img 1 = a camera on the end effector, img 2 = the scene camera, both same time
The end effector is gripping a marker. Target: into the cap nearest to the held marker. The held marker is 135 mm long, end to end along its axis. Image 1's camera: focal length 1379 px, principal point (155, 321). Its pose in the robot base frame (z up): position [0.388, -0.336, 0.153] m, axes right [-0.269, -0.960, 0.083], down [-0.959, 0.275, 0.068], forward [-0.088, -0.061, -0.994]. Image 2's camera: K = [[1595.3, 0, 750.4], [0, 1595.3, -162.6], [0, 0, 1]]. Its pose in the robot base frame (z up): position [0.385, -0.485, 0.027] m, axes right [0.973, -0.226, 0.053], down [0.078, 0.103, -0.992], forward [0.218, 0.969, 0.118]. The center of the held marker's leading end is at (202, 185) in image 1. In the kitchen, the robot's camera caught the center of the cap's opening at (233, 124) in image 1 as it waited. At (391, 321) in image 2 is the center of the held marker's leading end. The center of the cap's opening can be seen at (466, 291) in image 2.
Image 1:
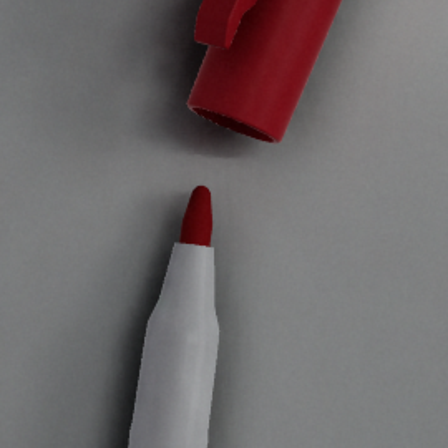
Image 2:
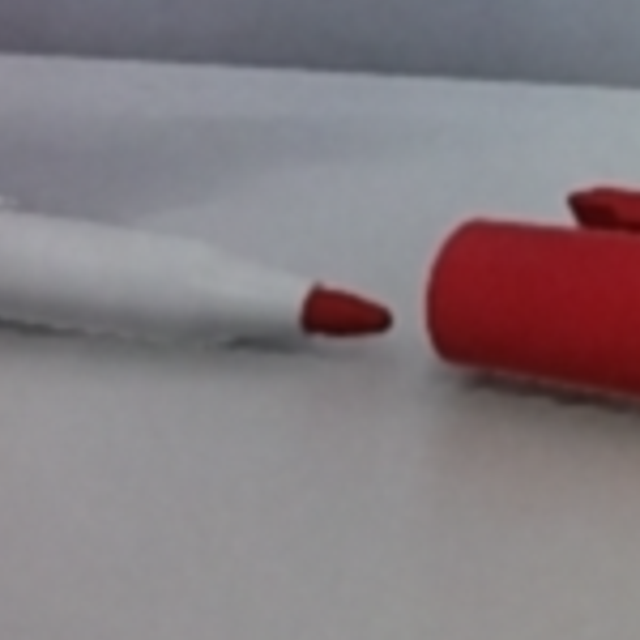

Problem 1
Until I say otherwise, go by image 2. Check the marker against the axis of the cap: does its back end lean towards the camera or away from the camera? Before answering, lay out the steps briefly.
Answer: Leading end at (391, 321)
30 mm back along its center line: (49, 270)
If it were straight, that would be at (109, 280)
The difference has a component of 69.0 px towards the camera
At about 9.11 px/mm, that's 69.0 / 9.11 = 7.6 mm
Its back end leans asin(7.6 / 30) = 15° that way, so its leading end points away from the camera
Answer: towards
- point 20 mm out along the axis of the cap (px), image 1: (162, 298)
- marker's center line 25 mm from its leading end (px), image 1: (171, 412)
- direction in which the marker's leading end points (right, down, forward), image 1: [0.13, -0.99, 0.00]
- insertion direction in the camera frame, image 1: [0.38, -0.93, -0.04]
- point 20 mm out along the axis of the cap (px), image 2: (262, 263)
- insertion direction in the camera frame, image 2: [0.91, -0.01, -0.42]
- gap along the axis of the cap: 6.9 mm
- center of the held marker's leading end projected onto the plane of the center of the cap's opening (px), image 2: (465, 332)
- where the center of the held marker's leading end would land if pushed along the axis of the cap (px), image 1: (226, 125)
